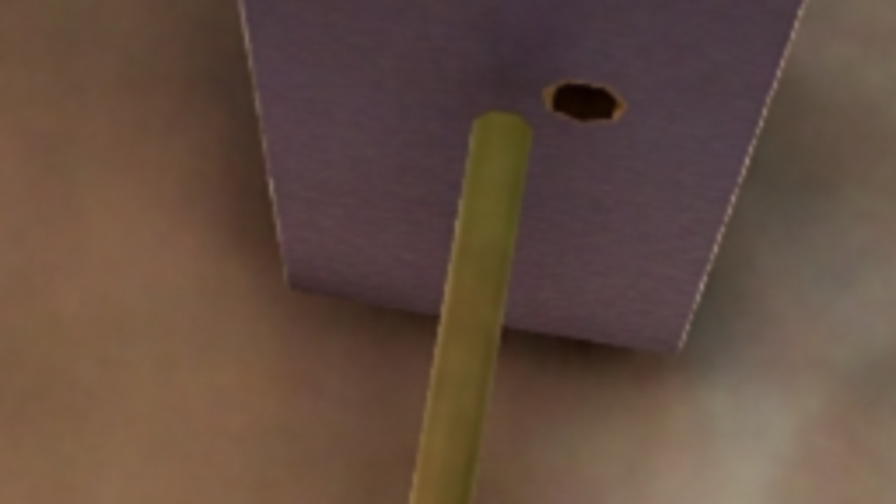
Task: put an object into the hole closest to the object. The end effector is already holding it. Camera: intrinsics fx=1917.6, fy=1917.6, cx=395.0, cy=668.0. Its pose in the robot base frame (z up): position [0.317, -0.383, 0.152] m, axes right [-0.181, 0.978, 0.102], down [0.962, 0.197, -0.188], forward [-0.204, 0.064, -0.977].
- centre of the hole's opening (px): (583, 102)
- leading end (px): (503, 127)
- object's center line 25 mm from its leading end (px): (439, 488)
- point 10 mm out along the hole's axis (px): (558, 246)
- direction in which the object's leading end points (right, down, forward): [0.17, -0.94, 0.29]
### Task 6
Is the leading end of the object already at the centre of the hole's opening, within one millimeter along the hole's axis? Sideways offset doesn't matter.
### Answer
no
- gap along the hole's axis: 0.29 cm
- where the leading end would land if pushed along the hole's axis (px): (511, 85)
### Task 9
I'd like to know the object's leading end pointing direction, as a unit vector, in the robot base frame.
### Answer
[-1.00, 0.00, -0.09]
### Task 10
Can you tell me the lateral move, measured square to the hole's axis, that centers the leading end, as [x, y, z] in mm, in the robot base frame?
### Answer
[0.0, 4.8, -0.1]
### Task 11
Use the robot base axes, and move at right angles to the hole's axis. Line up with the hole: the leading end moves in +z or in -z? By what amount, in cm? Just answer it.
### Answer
-z, 0.01 cm
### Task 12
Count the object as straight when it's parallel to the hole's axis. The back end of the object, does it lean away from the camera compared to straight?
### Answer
No
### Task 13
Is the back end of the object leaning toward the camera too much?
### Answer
Yes
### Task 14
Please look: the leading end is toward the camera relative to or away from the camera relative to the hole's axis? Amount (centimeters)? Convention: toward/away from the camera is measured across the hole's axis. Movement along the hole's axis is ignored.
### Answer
toward, 0.05 cm
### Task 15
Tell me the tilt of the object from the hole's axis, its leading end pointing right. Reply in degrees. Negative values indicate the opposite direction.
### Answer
-1
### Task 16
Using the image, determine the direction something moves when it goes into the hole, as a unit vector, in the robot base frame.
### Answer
[-1.00, 0.00, 0.00]
